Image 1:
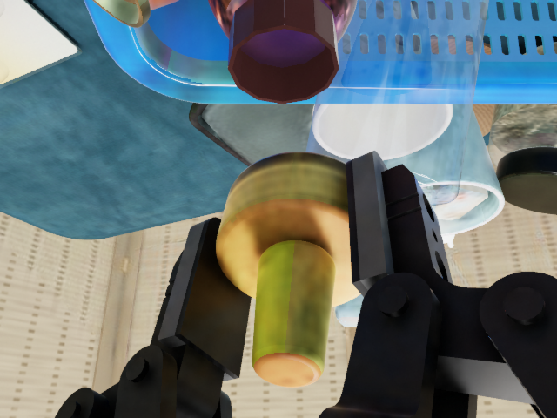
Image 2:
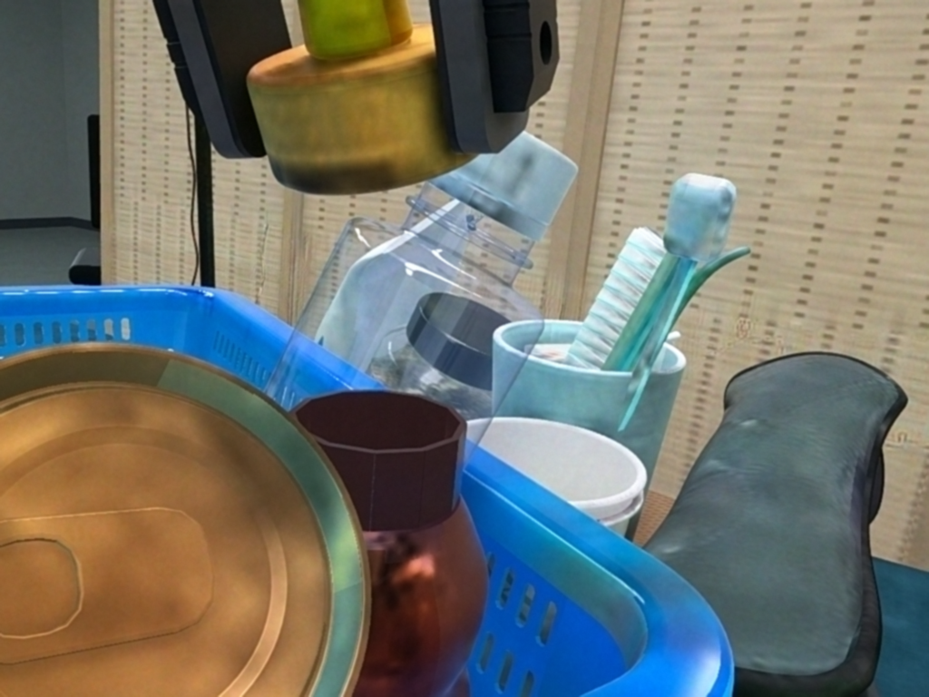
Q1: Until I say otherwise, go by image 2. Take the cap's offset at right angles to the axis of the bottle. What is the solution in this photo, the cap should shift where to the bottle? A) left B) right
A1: B
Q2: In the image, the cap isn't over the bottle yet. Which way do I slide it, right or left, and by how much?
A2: Right, 2.1 mm
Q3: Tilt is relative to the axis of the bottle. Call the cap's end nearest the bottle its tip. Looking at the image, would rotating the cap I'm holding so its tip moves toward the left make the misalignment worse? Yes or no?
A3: No
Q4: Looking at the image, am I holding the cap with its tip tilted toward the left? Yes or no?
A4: No
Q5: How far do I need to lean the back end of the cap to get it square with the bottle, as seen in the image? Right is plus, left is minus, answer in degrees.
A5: 15°
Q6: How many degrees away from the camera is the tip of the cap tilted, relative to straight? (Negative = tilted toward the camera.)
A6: 16°
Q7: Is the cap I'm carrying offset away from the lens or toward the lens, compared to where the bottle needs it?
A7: It's offset away from the lens.
